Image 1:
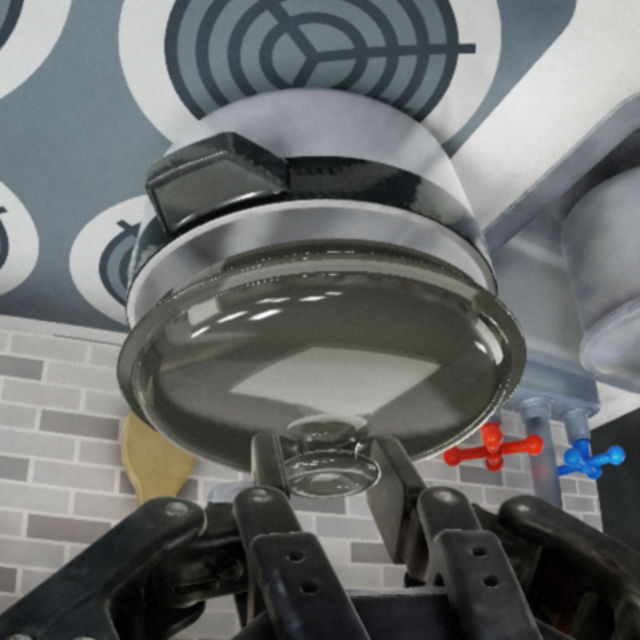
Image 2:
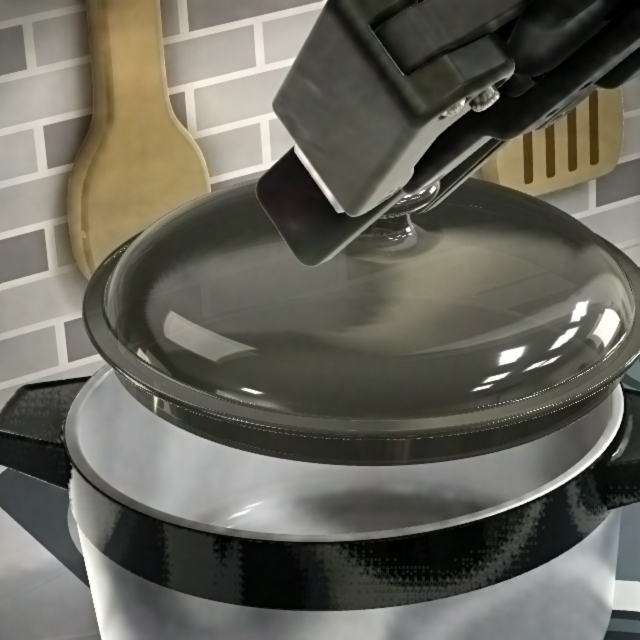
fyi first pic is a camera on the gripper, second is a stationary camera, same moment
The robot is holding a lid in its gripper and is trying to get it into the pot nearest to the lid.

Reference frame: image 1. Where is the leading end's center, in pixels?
(321, 363)
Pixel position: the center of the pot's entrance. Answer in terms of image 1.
(313, 327)
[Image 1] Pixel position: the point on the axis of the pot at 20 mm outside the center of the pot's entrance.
(316, 381)
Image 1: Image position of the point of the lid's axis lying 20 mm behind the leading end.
(325, 422)
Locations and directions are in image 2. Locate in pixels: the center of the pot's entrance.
(343, 403)
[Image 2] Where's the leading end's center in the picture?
(368, 338)
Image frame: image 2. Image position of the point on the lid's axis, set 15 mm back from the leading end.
(368, 276)
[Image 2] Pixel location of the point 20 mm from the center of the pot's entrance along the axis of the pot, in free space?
(338, 320)
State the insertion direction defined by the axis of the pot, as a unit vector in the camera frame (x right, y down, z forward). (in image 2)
[0.06, 0.91, 0.40]
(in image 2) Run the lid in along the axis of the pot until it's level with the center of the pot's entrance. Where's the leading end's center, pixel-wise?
(372, 413)
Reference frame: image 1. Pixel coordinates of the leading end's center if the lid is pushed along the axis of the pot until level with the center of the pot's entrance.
(318, 313)
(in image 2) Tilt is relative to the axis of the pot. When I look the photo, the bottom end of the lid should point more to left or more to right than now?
right
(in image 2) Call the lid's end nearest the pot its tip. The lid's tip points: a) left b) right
a
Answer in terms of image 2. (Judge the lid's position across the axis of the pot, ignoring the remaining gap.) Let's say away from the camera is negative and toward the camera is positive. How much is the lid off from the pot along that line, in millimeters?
+5.9 mm
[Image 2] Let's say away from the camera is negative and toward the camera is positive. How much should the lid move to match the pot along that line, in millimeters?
-5.9 mm
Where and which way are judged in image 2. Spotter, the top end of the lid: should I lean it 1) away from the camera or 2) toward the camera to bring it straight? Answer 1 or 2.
1
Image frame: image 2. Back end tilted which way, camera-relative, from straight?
Toward the camera.
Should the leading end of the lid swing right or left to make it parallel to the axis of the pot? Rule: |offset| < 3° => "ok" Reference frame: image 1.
ok
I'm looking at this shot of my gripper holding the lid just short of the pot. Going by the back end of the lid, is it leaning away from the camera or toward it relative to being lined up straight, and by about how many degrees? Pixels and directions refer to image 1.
Toward the camera, 4°
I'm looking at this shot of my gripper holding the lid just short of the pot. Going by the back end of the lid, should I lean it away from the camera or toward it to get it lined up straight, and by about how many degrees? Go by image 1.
Away from the camera, 4°
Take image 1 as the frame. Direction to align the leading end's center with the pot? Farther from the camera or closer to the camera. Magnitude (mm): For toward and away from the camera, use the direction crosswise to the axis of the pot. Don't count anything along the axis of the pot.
8.4 mm farther
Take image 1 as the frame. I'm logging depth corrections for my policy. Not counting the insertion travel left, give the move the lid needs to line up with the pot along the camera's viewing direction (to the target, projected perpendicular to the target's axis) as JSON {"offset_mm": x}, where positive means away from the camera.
{"offset_mm": 8.4}
